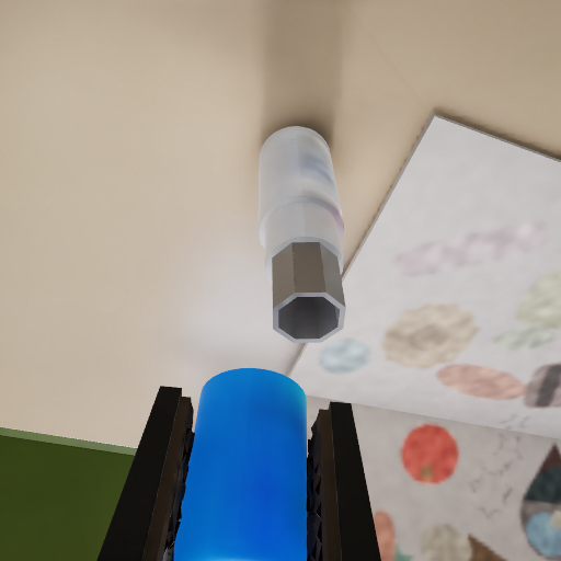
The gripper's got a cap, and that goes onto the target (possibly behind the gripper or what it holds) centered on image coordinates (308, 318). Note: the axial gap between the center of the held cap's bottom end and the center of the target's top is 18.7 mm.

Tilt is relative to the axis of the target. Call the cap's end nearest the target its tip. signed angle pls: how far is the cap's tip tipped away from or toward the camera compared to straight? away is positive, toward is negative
-2°

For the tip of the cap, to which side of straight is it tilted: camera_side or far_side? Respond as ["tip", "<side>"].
["tip", "camera_side"]

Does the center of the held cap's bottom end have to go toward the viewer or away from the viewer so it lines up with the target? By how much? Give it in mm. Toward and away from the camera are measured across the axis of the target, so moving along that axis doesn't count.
Toward, 6.2 mm

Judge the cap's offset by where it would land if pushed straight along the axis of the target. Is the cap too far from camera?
Yes

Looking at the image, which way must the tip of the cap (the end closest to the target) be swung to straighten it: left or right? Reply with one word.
left

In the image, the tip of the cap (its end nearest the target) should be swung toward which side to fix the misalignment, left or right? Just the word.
left

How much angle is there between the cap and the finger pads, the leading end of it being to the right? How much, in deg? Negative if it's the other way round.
0
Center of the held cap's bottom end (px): (253, 399)
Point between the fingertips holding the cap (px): (250, 441)
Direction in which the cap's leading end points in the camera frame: [0.03, -0.69, 0.72]
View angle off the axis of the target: 46°
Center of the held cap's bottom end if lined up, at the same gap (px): (314, 380)
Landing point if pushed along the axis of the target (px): (254, 337)
